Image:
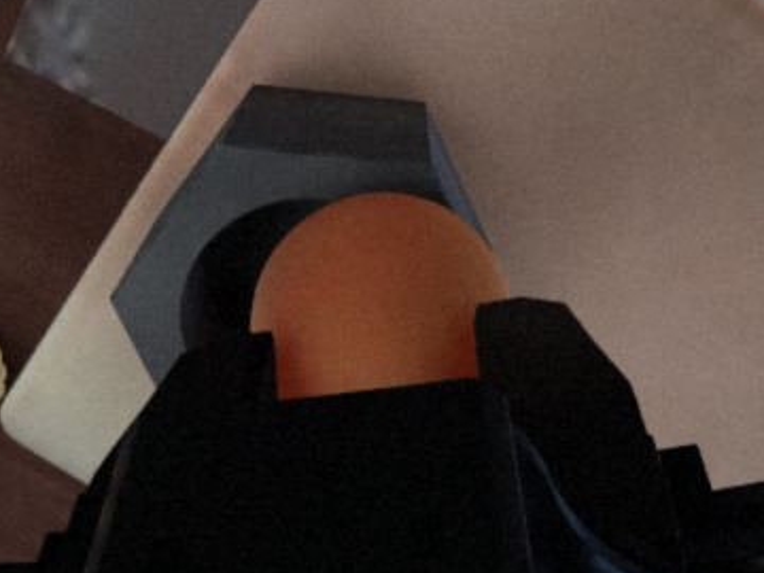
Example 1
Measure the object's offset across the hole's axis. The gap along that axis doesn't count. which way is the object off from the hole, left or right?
right

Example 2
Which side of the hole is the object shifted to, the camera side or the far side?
The camera side, 3.1 mm.
